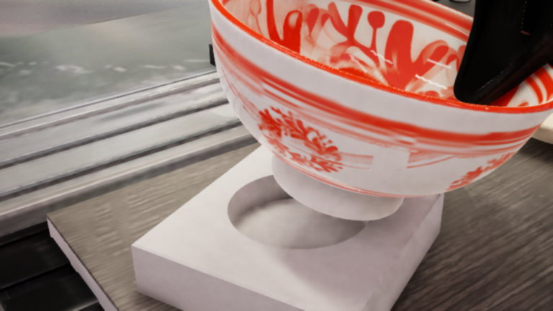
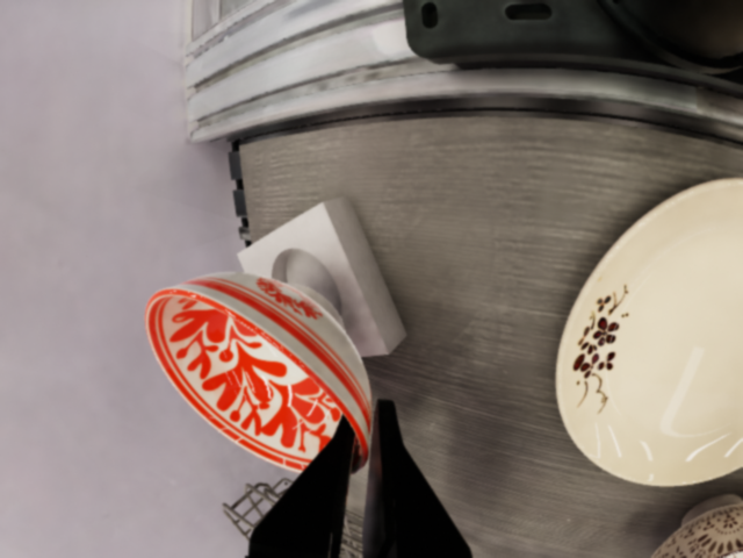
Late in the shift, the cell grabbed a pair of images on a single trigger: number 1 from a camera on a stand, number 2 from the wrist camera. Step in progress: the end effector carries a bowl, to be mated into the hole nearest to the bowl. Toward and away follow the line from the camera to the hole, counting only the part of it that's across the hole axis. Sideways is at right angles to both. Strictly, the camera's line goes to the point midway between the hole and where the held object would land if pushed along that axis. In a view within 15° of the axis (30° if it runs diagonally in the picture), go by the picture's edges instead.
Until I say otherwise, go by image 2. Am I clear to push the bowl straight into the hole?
No. Tilt the bowl's tail end 14° toward the top of the picture and 4° away from the viewer, pivoting on its leading end. Shift the bowl 13 mm toward the top of the picture and 3 mm away from the viewer. Then slide it straight in.
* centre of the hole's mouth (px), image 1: [298, 207]
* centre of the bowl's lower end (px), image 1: [335, 182]
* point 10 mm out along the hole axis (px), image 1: [299, 183]
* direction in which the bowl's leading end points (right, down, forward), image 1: [-0.24, 0.85, 0.47]
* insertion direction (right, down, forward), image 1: [0.01, 0.88, 0.47]
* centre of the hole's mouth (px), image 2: [303, 293]
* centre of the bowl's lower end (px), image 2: [305, 320]
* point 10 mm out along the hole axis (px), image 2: [291, 300]
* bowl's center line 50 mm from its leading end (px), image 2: [252, 388]
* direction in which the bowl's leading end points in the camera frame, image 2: [0.34, -0.51, 0.79]
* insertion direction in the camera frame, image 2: [0.53, -0.35, 0.77]
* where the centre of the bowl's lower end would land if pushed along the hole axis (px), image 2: [318, 311]
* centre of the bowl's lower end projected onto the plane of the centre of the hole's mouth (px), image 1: [334, 209]
